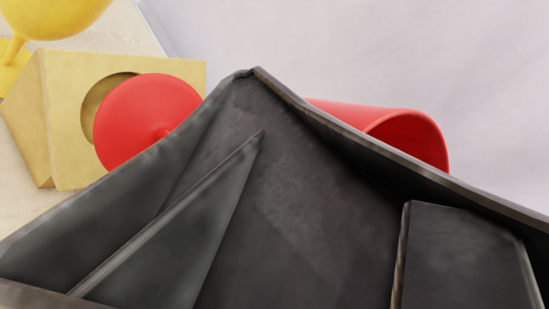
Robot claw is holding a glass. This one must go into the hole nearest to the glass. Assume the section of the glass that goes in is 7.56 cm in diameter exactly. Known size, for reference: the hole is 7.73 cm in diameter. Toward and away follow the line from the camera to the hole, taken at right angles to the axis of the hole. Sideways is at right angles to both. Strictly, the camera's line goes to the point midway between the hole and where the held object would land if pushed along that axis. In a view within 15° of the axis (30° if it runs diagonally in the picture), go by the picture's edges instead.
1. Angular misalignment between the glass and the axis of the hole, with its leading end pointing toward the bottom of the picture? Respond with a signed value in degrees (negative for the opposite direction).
0.0
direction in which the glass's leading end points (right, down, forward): [-0.64, -0.26, 0.72]
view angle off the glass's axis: 24.4°
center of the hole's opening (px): (131, 118)
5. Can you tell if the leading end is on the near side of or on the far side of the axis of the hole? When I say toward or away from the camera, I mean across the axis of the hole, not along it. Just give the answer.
near side
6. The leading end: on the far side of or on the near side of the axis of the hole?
near side
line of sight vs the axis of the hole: 18.7°
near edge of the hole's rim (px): (86, 93)
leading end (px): (156, 132)
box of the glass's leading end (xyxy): [92, 73, 207, 186]
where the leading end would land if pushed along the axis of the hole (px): (120, 112)
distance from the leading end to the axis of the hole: 9.9 mm
